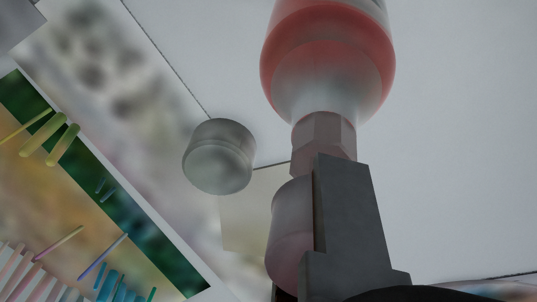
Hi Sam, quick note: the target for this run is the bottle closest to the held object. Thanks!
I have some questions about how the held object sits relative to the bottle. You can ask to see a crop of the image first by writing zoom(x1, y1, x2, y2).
zoom(200, 80, 390, 270)
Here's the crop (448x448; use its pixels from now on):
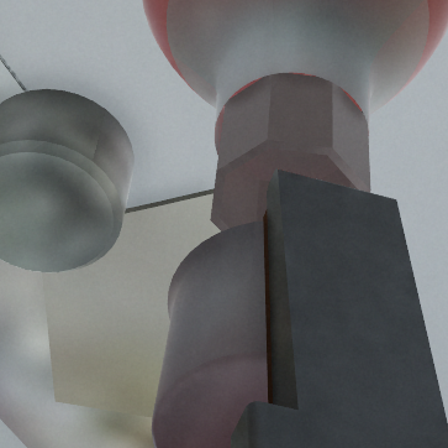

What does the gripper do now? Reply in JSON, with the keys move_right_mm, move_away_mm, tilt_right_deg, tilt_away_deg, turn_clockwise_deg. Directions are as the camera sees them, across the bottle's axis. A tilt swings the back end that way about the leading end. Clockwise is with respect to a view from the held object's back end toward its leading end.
{"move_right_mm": -0.5, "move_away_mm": 1.7, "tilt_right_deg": 1, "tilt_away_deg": 0, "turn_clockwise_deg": 0}

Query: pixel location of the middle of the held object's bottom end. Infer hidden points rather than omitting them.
(286, 313)

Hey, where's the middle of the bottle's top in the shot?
(288, 205)

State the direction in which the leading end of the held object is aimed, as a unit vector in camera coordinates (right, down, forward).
[0.14, -0.59, 0.79]

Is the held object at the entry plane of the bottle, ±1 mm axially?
No

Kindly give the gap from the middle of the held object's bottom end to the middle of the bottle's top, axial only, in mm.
25.0 mm

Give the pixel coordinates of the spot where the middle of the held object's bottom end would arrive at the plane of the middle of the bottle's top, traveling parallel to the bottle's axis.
(292, 196)

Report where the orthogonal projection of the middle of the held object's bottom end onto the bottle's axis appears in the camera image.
(282, 323)
